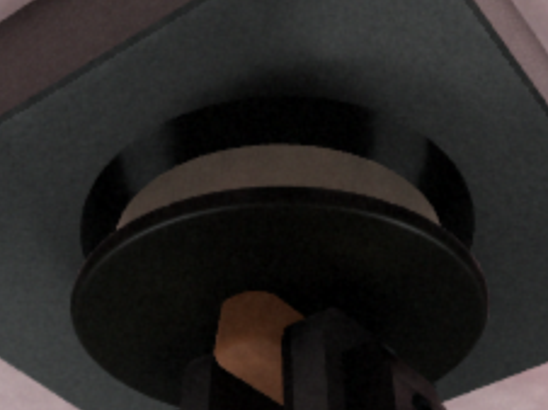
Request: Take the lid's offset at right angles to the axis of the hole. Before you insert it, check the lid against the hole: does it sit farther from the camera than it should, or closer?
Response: Closer
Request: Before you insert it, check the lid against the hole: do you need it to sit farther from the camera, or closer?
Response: Farther
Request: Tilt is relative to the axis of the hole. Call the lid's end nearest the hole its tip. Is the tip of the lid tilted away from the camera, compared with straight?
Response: No
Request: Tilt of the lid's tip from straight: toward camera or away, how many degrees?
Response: Toward, 5°
